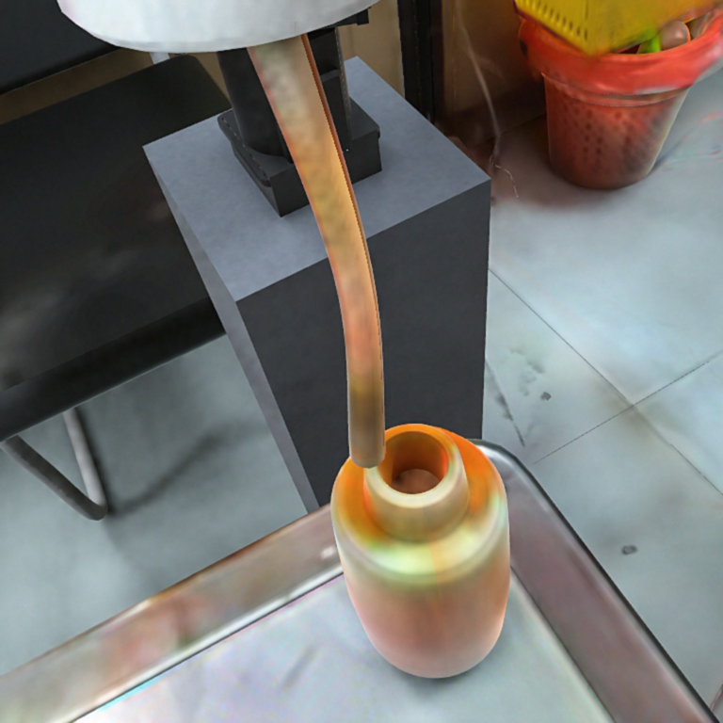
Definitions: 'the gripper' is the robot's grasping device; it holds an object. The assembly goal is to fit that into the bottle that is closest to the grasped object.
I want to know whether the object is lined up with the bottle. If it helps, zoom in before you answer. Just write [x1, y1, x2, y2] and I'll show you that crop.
[210, 370, 480, 640]
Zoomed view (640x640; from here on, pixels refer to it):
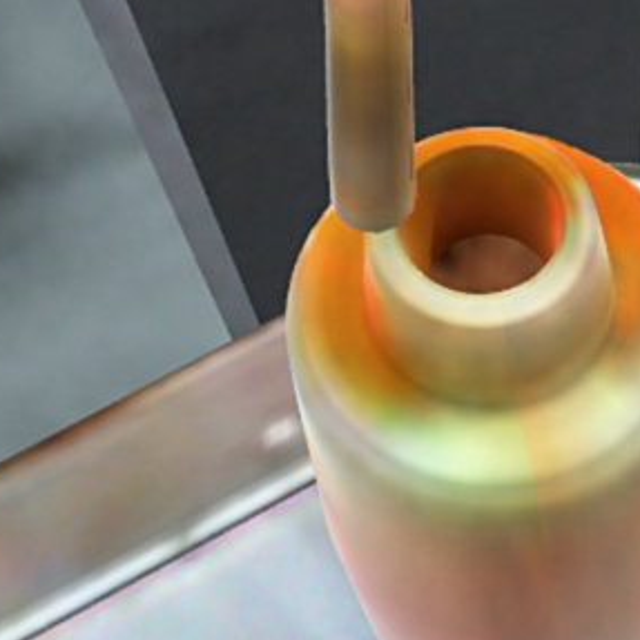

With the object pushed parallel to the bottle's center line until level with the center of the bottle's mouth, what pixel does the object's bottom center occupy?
[392, 273]

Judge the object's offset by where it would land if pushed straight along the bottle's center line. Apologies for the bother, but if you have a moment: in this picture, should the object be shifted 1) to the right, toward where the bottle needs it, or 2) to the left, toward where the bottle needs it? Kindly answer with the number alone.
1

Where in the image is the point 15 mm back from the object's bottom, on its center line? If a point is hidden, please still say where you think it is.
[352, 93]

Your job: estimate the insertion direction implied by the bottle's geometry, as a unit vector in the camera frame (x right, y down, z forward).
[0.12, 0.58, 0.81]

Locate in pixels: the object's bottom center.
[375, 202]

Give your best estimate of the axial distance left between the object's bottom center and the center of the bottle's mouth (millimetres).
13.3

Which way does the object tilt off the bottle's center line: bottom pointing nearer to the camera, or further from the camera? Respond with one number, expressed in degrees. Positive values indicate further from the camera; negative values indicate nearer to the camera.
-5

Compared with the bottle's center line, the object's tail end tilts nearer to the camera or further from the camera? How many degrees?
5° further

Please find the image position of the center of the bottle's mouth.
[479, 219]

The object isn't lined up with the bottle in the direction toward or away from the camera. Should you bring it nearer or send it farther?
Farther
